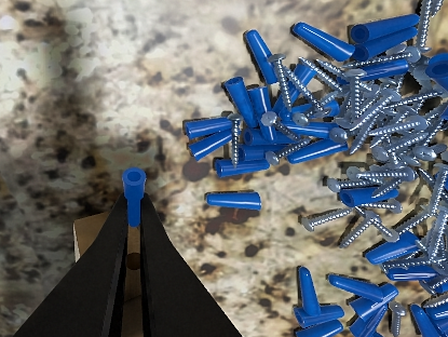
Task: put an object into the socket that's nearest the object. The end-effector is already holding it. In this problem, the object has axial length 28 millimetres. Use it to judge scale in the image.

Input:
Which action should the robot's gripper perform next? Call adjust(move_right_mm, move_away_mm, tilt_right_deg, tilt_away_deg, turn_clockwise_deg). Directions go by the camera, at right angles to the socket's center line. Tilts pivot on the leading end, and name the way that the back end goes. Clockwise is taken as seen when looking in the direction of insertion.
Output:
adjust(0.3, -3.0, 0, 14, 0)

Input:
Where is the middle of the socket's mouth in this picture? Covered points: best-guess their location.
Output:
(134, 260)

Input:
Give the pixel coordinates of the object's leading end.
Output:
(134, 223)

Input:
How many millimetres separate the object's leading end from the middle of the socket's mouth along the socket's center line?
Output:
17 mm

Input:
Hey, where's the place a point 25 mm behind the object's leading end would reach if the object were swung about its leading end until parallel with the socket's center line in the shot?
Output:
(134, 171)

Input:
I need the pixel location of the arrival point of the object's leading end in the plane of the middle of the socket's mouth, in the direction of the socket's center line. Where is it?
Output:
(133, 254)

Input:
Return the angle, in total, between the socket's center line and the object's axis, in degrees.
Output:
14°
